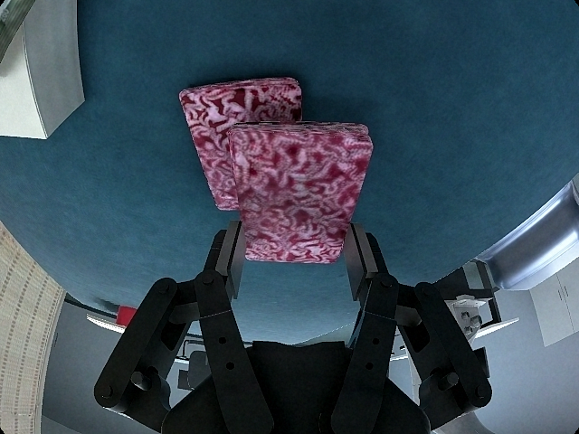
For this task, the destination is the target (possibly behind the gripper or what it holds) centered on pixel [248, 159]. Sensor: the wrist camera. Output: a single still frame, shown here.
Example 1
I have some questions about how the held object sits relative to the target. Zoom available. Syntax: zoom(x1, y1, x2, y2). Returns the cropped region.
zoom(140, 0, 500, 360)
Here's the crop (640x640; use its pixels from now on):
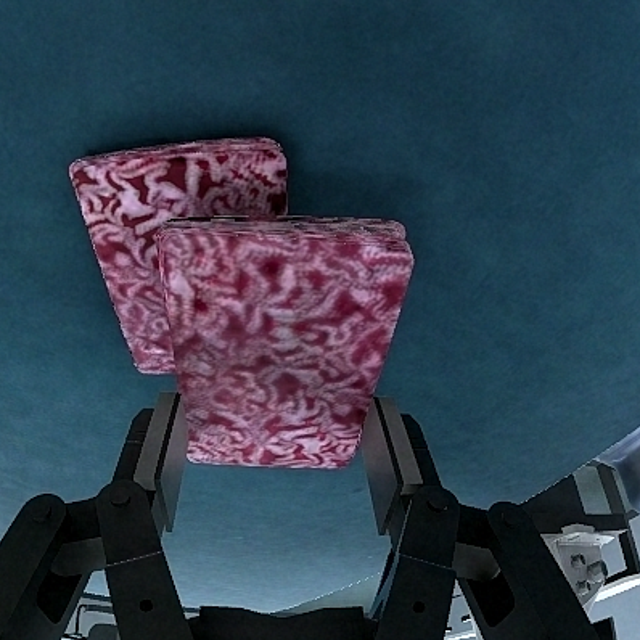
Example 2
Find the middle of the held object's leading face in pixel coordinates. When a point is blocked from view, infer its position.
(279, 360)
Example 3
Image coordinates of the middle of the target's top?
(192, 284)
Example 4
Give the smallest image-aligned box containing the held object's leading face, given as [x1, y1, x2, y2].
[154, 219, 407, 450]
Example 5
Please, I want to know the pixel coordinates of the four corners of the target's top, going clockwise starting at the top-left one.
(67, 168), (287, 148), (285, 371), (136, 374)
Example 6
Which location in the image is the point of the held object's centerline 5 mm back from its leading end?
(279, 372)
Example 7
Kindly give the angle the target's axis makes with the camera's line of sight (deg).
40°
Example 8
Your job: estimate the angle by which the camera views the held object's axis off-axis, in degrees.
43°
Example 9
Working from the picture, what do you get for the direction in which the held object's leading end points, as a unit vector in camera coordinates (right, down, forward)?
[0.01, -0.72, 0.69]
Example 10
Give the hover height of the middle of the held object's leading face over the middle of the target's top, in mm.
24 mm
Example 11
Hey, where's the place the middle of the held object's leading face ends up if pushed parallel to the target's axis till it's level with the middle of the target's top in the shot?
(277, 303)
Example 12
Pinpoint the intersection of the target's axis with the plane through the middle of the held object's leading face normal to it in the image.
(182, 340)
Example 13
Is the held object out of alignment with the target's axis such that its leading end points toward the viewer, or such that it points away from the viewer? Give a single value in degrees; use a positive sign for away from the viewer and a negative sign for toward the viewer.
+6
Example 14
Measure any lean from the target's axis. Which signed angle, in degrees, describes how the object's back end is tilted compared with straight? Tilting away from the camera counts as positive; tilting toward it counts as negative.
-6°
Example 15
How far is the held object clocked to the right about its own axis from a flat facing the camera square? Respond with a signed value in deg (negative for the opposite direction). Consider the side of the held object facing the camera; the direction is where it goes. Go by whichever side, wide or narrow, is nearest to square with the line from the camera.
+2
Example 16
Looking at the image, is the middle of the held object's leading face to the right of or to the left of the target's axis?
right
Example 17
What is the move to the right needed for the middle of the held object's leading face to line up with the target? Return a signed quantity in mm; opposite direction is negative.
-27
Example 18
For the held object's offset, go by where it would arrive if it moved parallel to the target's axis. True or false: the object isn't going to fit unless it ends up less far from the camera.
True
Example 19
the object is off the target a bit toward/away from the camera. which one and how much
away, 6 mm
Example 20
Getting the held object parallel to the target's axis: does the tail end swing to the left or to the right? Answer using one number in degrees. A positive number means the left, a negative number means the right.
-1
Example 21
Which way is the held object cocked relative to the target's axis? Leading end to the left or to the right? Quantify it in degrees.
right, 1°
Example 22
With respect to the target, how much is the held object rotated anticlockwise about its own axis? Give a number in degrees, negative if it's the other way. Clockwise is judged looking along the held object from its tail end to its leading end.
-1
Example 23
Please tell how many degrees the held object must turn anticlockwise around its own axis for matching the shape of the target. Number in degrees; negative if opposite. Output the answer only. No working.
+1
